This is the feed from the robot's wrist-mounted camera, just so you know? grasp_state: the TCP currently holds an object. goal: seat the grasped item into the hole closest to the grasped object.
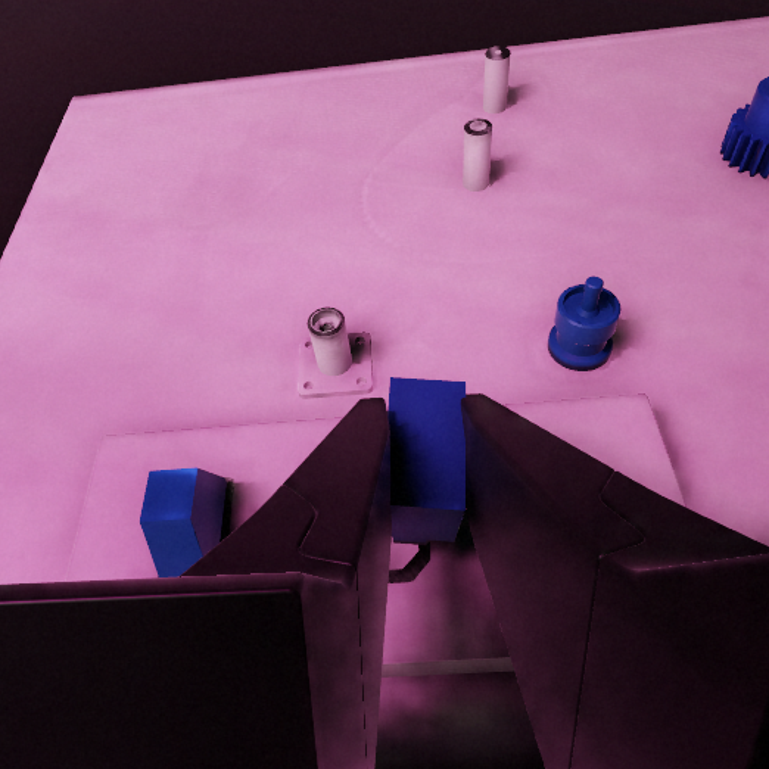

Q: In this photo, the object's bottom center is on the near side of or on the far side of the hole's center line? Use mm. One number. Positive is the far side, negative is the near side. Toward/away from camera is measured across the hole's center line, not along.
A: 2
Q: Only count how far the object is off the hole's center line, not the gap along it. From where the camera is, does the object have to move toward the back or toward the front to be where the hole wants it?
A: front
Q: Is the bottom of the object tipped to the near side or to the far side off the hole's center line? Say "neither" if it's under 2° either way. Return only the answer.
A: Far side
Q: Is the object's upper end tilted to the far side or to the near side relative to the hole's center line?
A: Near side
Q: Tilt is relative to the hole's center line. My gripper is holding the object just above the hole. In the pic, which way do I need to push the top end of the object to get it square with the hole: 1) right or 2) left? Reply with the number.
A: 2
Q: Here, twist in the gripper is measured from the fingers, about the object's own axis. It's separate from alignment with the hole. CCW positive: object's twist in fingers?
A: -6.9°
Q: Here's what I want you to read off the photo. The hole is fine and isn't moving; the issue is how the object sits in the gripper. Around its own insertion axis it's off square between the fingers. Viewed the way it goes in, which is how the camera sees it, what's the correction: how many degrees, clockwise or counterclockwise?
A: 6.9 degrees counterclockwise
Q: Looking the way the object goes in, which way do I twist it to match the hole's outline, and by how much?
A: Counterclockwise, 6.5°
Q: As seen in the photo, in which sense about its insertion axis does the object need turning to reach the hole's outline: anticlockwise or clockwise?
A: anticlockwise
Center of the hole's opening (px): (390, 522)
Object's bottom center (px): (416, 499)
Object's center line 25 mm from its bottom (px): (425, 444)
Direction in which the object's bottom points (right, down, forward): [0.02, 0.51, 0.86]
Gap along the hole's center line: 4 mm
